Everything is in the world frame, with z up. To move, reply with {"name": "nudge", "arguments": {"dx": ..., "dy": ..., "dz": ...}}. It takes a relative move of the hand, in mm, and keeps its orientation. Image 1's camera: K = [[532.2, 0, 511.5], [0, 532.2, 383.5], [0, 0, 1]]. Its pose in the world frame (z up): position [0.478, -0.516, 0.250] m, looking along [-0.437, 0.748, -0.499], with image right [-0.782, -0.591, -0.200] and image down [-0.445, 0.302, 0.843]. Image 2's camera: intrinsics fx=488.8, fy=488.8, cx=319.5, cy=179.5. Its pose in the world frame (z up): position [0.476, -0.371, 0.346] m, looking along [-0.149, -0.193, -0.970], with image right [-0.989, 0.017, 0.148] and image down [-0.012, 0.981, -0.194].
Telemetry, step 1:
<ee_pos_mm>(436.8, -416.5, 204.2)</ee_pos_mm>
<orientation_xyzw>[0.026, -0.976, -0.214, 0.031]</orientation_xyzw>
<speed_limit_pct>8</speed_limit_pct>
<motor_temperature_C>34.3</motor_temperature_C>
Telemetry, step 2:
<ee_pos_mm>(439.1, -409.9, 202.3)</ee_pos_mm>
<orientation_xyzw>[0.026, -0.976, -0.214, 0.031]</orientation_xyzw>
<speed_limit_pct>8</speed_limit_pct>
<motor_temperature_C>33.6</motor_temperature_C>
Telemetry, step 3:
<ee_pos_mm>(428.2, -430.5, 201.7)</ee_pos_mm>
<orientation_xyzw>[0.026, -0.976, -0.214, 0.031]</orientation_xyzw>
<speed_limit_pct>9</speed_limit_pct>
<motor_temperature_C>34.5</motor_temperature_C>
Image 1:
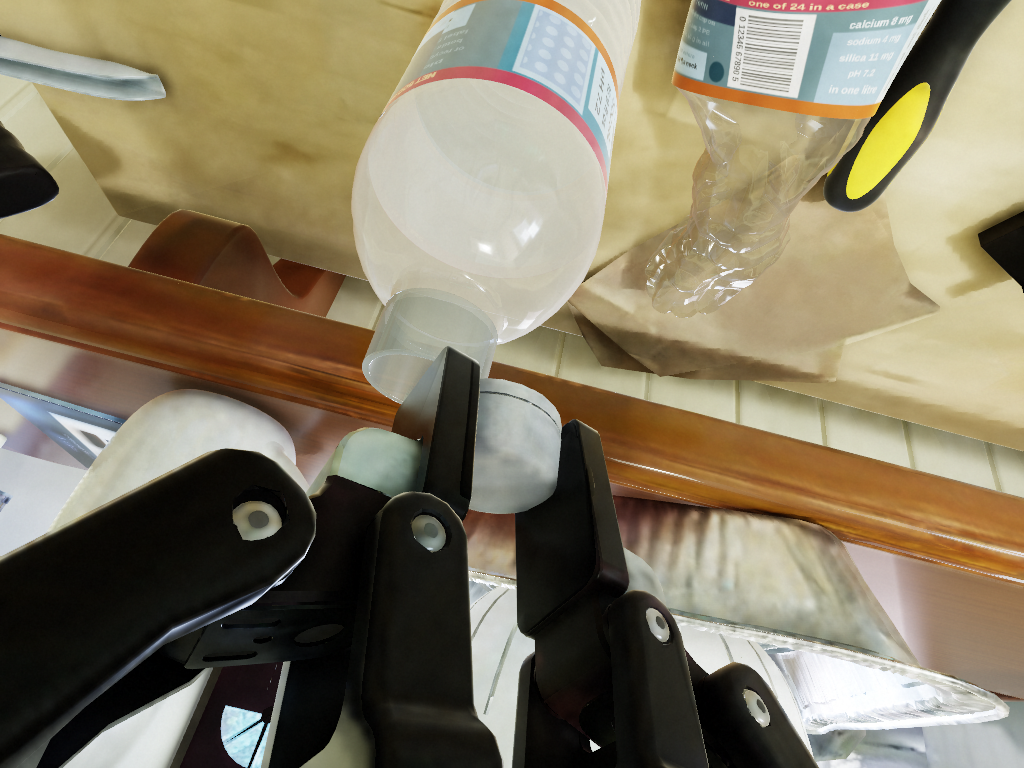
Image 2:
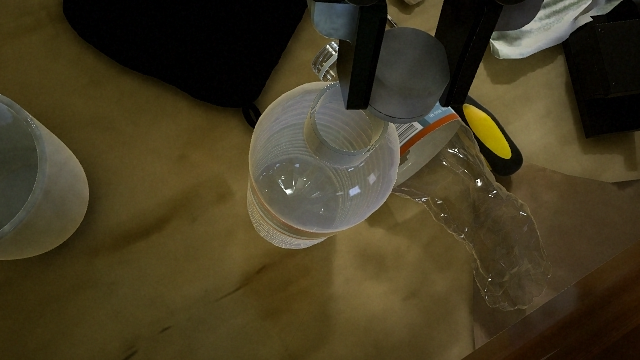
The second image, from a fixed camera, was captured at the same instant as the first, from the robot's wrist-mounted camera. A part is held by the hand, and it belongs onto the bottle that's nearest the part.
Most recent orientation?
[0.026, -0.976, -0.214, 0.031]
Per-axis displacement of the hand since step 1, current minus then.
(-8.6, -14.0, -2.5)
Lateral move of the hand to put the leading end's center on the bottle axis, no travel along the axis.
{"name": "nudge", "arguments": {"dx": 14.8, "dy": 8.8, "dz": 0.0}}
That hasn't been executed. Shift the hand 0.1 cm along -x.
{"name": "nudge", "arguments": {"dx": -1.0, "dy": 0.0, "dz": 0.0}}
